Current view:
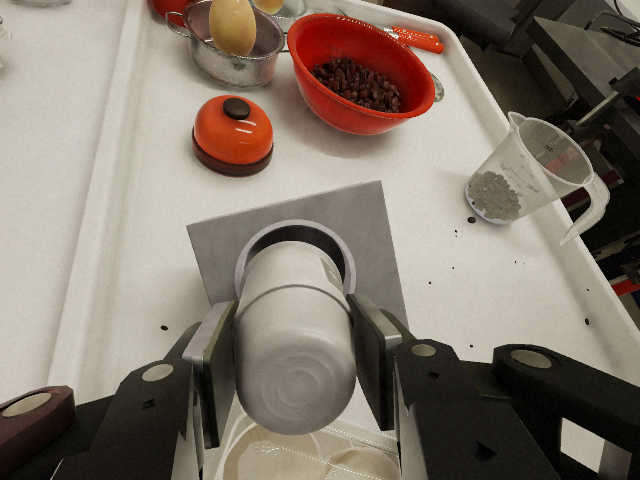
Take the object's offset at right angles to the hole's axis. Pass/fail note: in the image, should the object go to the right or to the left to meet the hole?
To the right
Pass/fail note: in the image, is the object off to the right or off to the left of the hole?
Off to the left
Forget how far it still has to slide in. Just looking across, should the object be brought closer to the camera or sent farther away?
closer
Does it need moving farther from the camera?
No.
